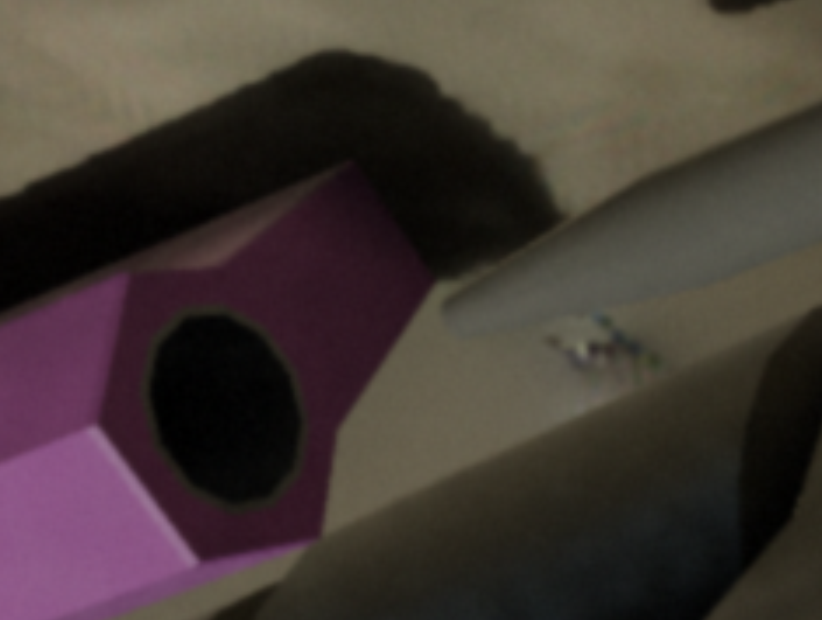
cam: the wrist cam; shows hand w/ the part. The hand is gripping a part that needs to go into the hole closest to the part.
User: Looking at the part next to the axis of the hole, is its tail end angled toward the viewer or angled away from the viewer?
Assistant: toward
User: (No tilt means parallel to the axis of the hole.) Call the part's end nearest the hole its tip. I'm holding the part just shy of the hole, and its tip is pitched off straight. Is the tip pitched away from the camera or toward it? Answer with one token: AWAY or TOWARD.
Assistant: AWAY
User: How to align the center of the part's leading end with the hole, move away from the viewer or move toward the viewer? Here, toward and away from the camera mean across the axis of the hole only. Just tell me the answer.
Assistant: away
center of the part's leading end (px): (460, 316)
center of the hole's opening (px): (227, 407)
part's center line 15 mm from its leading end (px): (678, 228)
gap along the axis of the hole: 18.3 mm
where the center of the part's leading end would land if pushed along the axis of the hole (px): (188, 424)
